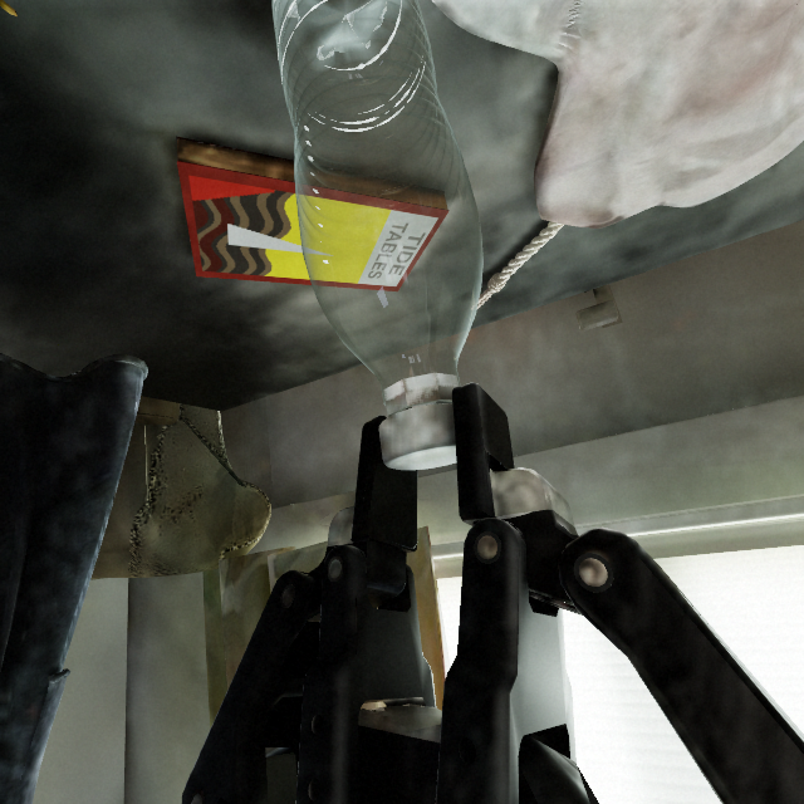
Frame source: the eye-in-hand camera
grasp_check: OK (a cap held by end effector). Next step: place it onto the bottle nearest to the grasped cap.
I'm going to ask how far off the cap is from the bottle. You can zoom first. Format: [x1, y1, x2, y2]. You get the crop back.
[350, 360, 490, 500]
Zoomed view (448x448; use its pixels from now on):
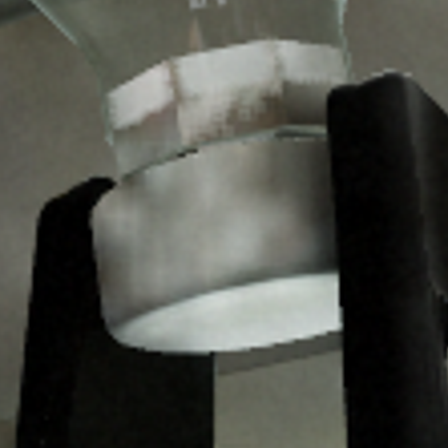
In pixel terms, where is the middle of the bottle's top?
[240, 165]
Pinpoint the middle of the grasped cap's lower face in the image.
[244, 195]
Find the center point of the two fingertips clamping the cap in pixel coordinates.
[259, 180]
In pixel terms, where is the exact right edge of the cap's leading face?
[398, 168]
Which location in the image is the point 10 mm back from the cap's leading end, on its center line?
[262, 297]
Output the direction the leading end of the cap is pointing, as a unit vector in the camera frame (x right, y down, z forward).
[-0.15, -0.92, 0.36]
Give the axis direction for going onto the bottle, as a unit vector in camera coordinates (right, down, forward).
[-0.17, -0.95, 0.26]
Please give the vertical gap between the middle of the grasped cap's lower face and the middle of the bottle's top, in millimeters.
3.4
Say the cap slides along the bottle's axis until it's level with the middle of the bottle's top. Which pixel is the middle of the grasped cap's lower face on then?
[237, 161]
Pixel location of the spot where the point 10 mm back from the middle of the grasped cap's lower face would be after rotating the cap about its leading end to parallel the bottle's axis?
[264, 298]
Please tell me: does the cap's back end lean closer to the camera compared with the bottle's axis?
yes
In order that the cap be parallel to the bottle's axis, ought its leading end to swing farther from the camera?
no
